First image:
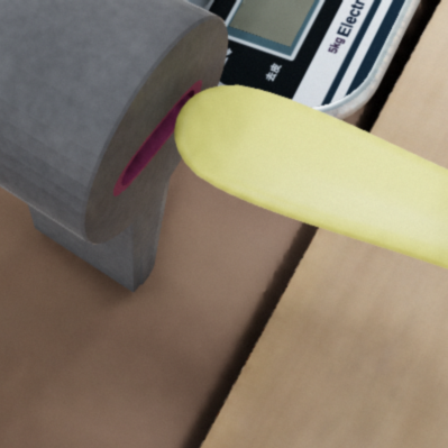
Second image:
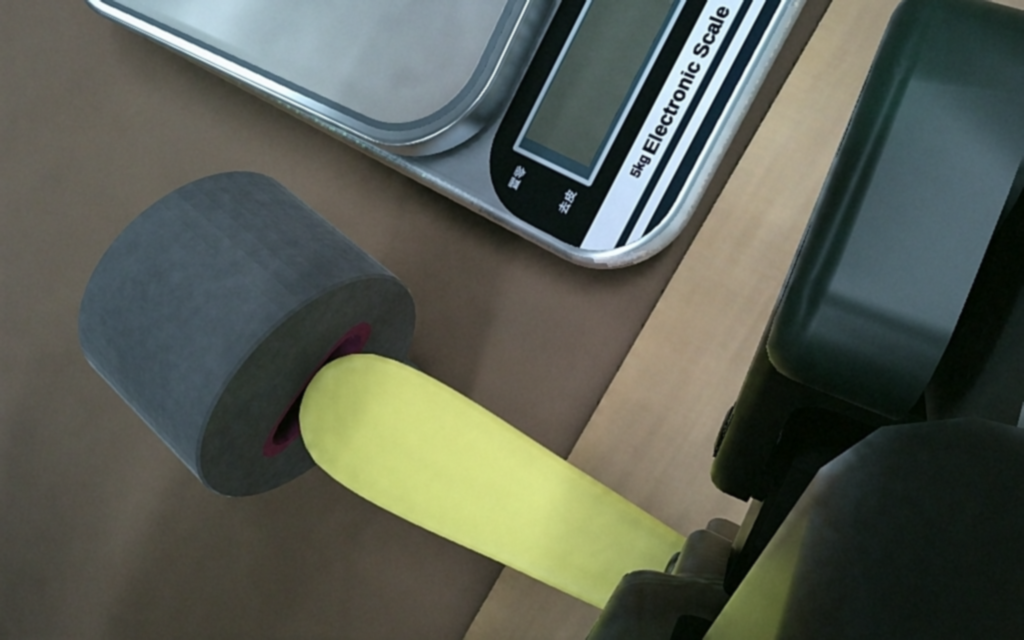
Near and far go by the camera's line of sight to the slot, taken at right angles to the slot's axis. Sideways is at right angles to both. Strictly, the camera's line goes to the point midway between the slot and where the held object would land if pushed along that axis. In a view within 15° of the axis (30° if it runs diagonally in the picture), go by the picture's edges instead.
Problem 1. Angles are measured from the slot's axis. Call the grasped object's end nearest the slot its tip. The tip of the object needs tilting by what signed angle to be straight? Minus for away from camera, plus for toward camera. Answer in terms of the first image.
-11°
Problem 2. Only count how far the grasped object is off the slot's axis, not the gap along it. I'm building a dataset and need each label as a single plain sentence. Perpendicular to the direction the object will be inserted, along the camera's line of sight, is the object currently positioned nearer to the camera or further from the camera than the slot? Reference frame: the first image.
It is positioned nearer to the camera.
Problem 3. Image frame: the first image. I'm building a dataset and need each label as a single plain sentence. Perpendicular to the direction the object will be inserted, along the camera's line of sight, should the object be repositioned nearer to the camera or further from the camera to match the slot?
It should be repositioned further from the camera.
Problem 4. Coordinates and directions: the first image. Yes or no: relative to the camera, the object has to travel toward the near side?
No
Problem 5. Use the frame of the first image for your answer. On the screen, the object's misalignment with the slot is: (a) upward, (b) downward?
(a) upward
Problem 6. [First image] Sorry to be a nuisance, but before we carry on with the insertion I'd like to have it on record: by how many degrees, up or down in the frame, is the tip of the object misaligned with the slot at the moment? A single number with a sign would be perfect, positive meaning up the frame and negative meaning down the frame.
-7°
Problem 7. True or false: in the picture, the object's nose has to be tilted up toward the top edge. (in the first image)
True
